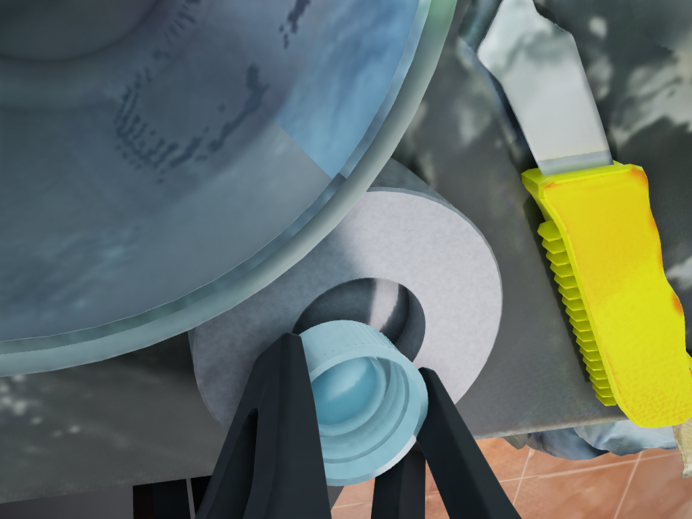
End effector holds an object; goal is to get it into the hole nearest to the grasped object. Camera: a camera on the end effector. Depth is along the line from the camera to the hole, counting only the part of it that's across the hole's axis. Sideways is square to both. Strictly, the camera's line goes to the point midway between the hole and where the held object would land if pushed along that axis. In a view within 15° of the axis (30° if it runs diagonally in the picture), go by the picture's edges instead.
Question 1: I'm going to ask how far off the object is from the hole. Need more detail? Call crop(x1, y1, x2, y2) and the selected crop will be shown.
crop(160, 90, 550, 480)
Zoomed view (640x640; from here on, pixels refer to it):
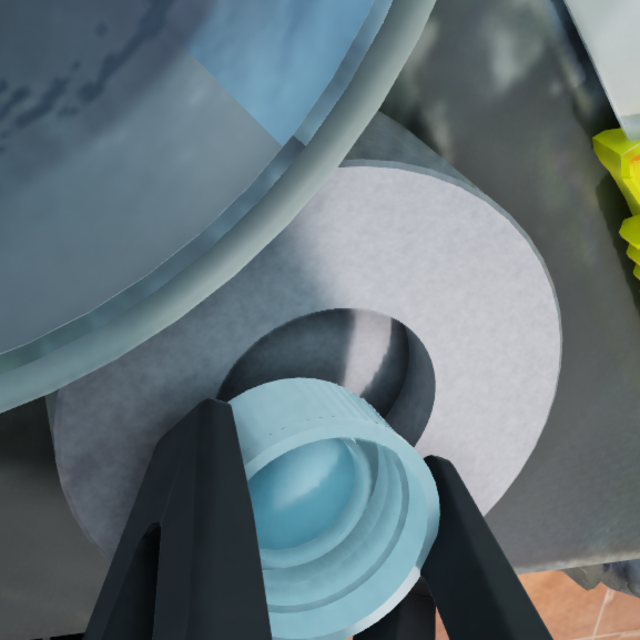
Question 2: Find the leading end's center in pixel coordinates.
[281, 476]
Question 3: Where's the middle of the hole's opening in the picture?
[326, 412]
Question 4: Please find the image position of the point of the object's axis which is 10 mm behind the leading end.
[306, 515]
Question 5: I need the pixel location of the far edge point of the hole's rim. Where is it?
[365, 491]
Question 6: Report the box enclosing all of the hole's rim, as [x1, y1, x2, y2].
[211, 308, 435, 507]
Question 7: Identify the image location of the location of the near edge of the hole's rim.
[282, 323]
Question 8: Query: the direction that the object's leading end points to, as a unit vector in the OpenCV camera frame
[-0.34, -0.32, 0.88]
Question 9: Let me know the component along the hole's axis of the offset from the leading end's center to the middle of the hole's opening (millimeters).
3.2
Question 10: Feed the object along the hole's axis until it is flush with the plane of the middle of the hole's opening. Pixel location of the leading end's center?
[275, 462]
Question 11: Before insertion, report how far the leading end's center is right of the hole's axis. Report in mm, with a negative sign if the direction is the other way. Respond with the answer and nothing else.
-9.4
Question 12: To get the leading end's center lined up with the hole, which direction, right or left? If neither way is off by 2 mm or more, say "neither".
Right
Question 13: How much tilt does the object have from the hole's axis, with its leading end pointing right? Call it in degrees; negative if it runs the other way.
-4.8
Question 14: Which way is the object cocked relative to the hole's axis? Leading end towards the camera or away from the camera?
Away
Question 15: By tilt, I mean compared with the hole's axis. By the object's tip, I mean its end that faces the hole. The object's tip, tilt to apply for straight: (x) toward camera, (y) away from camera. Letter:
x
